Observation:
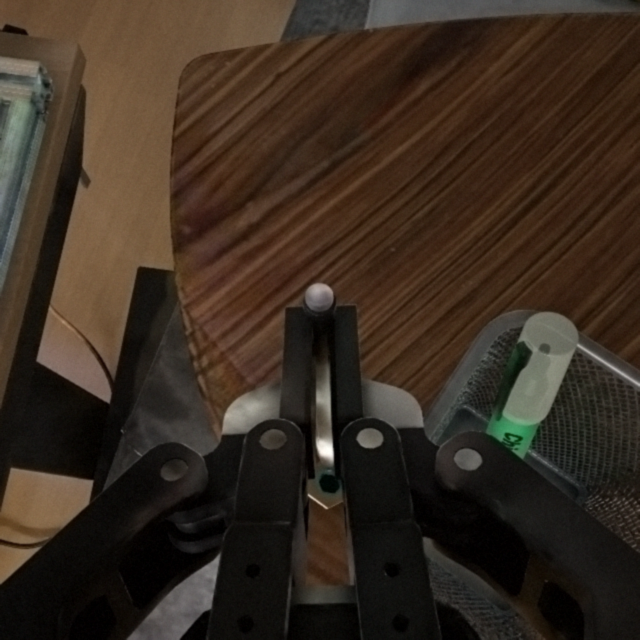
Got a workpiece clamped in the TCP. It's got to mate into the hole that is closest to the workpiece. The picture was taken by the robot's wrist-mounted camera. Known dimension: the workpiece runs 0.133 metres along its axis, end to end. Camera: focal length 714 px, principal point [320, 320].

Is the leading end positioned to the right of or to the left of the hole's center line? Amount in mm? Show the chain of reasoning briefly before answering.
Leading end at [329, 468], hole at [330, 481]
Gap along the axis ≈ 0.8 mm
Pushed straight in, it lands at [329, 468]
Its miss has a component of 1.1 px to the left
Scale that way ≈ 2.56 px/mm
Offset = 1.1 / 2.56 = 0.4 mm
Answer: left, 0.4 mm
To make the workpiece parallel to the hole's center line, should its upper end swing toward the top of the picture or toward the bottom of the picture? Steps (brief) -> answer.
Leading end at [329, 468]
50 mm back along its center line: [326, 423]
If it were straight, that would be at [331, 459]
The difference has a component of 36.6 px toward the top of the picture
At about 3.09 px/mm, that's 36.6 / 3.09 = 11.8 mm
Its upper end leans asin(11.8 / 50) = 14° that way, so its leading end points toward the bottom of the picture
Answer: down
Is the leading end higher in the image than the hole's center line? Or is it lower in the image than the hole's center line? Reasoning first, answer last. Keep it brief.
Leading end at [329, 468], hole at [330, 481]
Gap along the axis ≈ 0.8 mm
Pushed straight in, it lands at [329, 468]
Its miss has a component of 13.1 px toward the top of the picture
Scale that way ≈ 2.61 px/mm
Offset = 13.1 / 2.61 = 5.0 mm
Answer: higher
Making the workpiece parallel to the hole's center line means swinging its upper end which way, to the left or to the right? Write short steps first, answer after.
Leading end at [329, 468]
50 mm back along its center line: [326, 423]
If it were straight, that would be at [331, 459]
The difference has a component of 5.2 px to the left
At about 3.06 px/mm, that's 5.2 / 3.06 = 1.7 mm
Its upper end leans asin(1.7 / 50) = 2° that way, so its leading end points to the right
Answer: right
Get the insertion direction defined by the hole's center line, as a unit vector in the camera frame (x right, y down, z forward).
[0.00, 0.26, 0.97]
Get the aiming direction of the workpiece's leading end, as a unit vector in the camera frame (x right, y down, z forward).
[0.03, 0.48, 0.88]
